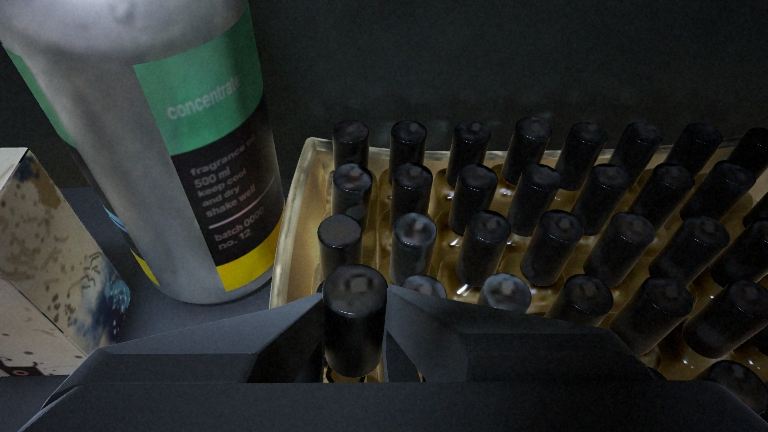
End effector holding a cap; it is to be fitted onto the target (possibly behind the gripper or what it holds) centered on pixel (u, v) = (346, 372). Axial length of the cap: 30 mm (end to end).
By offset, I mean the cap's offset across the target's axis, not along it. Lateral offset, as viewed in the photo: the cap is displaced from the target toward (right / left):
Right
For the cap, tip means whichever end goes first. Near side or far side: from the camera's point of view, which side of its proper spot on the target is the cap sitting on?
Far side
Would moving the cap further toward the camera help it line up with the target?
Yes
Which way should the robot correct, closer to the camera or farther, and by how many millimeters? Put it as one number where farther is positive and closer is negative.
-3 mm
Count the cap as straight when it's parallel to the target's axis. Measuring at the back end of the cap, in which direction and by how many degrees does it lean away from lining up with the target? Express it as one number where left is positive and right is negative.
-2°
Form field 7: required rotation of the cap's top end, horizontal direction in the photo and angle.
Left, 2°
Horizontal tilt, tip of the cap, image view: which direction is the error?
Left
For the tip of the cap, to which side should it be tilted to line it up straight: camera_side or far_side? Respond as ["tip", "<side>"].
["tip", "far_side"]
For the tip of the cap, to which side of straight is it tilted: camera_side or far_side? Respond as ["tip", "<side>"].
["tip", "camera_side"]
